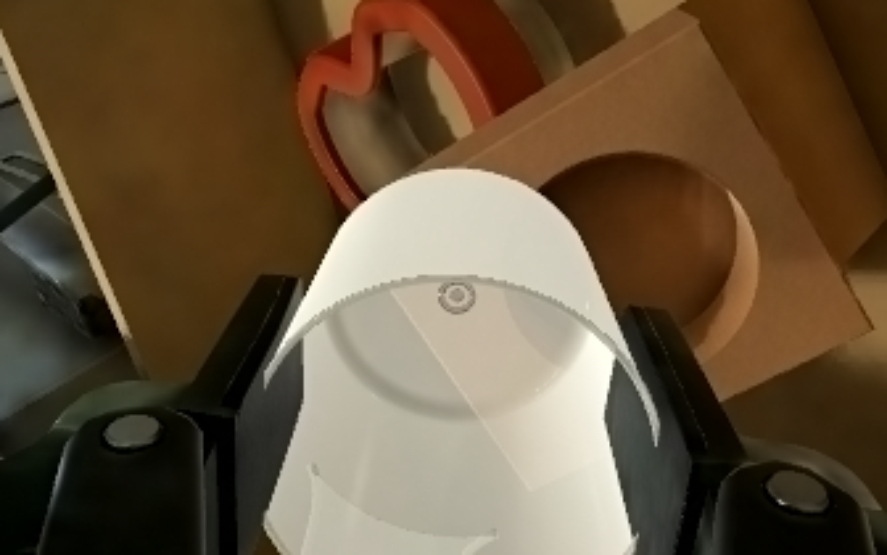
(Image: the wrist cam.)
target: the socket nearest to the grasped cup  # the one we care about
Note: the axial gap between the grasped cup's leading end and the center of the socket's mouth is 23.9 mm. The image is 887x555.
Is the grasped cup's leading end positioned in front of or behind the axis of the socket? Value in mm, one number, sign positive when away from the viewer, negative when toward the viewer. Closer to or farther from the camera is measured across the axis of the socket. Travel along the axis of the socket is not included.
-7.6

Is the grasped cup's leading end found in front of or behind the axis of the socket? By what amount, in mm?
in front, 7.6 mm

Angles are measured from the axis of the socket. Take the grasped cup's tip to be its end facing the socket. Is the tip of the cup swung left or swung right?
It's swung left.

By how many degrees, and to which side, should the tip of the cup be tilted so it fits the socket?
3° to the right

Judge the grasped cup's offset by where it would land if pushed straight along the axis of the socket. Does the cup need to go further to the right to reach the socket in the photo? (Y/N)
Y

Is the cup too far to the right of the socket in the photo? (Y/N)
N
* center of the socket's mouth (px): (627, 273)
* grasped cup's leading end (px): (456, 294)
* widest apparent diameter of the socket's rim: 257 px
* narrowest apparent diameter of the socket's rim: 232 px
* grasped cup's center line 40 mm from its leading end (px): (452, 427)
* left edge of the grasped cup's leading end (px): (326, 304)
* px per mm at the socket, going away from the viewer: 4.9
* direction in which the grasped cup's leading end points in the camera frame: [0.07, -0.31, 0.95]
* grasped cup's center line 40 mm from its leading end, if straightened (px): (432, 425)
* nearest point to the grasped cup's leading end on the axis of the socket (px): (643, 328)
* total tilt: 3 deg
